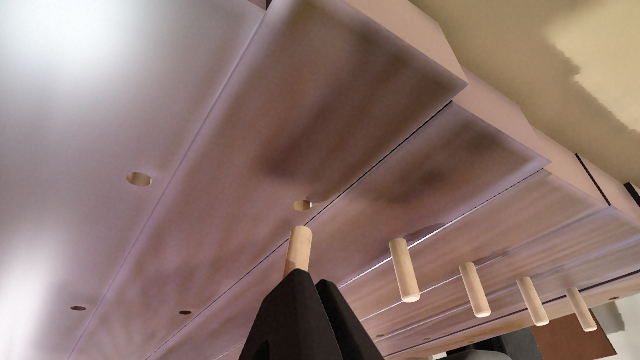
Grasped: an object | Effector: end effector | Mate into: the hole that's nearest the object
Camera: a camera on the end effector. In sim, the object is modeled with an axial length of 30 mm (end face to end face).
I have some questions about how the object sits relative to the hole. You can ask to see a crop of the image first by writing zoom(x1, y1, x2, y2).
zoom(260, 180, 360, 280)
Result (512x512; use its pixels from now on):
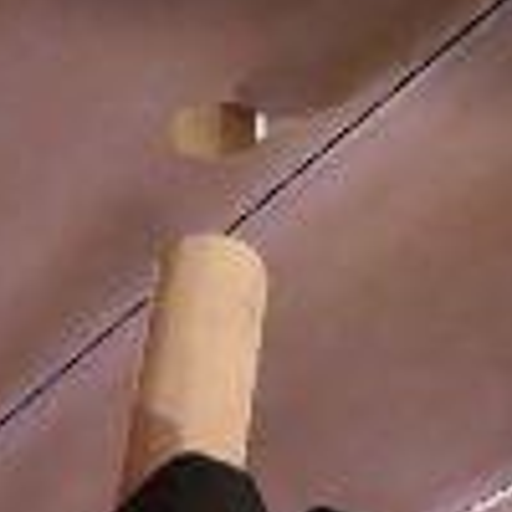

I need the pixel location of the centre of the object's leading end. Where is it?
(213, 258)

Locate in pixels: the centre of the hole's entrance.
(216, 130)

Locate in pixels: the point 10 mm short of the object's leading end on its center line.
(185, 439)

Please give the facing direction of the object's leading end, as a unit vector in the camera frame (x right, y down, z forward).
[0.10, -0.77, 0.63]

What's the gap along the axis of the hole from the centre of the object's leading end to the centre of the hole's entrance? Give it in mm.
7.4 mm

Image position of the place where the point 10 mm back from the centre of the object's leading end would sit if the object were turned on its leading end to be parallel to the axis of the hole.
(226, 443)

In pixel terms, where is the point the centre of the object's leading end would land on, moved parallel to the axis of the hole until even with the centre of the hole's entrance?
(205, 134)

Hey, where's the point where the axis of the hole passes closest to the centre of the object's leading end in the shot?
(225, 254)

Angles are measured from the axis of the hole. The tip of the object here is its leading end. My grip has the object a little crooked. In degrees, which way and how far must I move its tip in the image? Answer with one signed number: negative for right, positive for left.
11°

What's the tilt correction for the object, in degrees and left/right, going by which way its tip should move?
11° left

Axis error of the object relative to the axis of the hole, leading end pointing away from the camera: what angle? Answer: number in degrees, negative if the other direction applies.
3

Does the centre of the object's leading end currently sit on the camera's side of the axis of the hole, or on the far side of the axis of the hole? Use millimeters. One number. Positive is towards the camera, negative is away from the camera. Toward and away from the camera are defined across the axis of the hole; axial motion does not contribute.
-0.3
